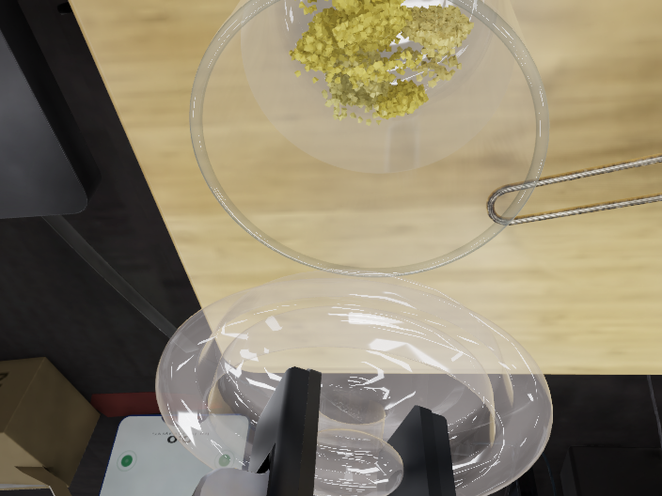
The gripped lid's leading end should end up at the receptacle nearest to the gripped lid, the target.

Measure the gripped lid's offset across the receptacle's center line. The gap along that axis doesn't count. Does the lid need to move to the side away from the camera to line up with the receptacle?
No
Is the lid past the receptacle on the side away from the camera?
Yes
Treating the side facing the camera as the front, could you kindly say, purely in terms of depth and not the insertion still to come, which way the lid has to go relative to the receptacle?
Toward the front
